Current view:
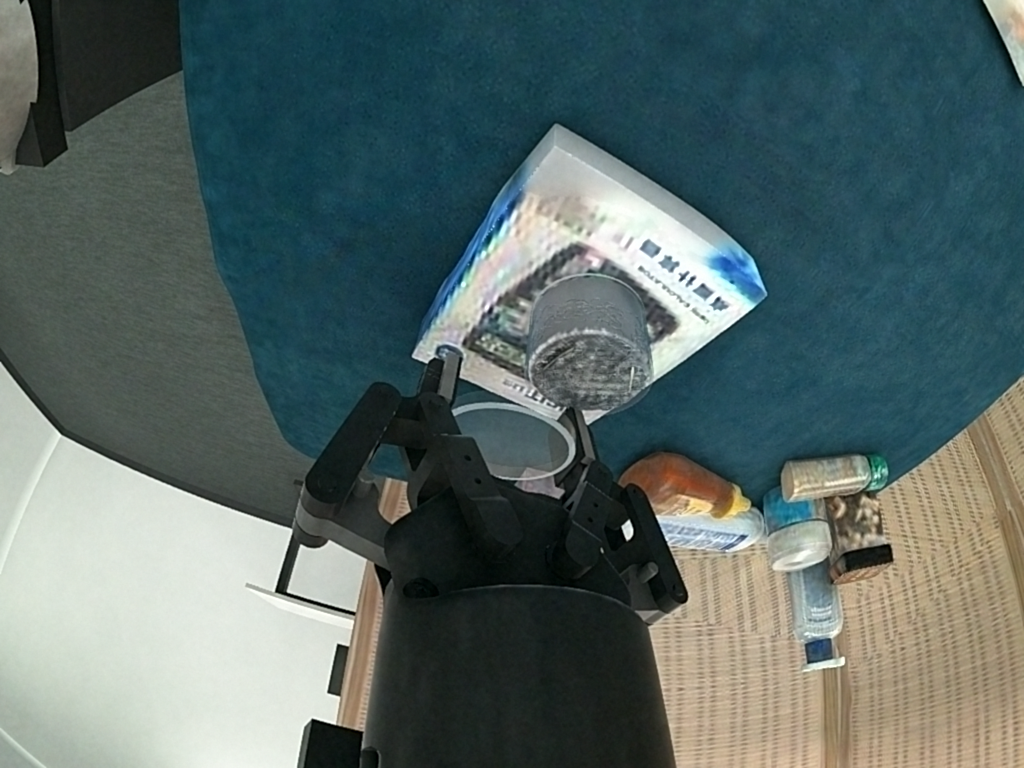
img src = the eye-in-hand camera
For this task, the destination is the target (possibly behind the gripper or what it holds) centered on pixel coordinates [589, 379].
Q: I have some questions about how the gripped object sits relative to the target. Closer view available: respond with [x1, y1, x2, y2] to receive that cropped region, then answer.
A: [280, 140, 700, 560]
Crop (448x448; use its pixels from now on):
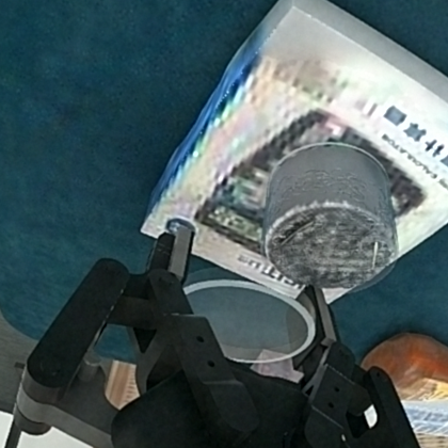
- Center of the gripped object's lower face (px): (242, 313)
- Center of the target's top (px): (329, 255)
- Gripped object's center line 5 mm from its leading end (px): (240, 323)
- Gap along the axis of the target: 23.5 mm
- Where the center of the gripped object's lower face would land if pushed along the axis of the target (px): (248, 267)
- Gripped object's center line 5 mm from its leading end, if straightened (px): (240, 323)
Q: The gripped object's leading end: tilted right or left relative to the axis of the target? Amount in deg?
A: 2° right
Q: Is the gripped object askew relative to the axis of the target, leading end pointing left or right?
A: Right
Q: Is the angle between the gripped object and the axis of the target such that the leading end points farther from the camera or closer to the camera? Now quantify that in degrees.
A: 1° farther
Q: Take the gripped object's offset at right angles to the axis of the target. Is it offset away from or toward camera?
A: Away
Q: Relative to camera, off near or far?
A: Far
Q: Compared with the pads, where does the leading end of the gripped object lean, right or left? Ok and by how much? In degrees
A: 0°
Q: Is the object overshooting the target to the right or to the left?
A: left
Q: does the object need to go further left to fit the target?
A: no
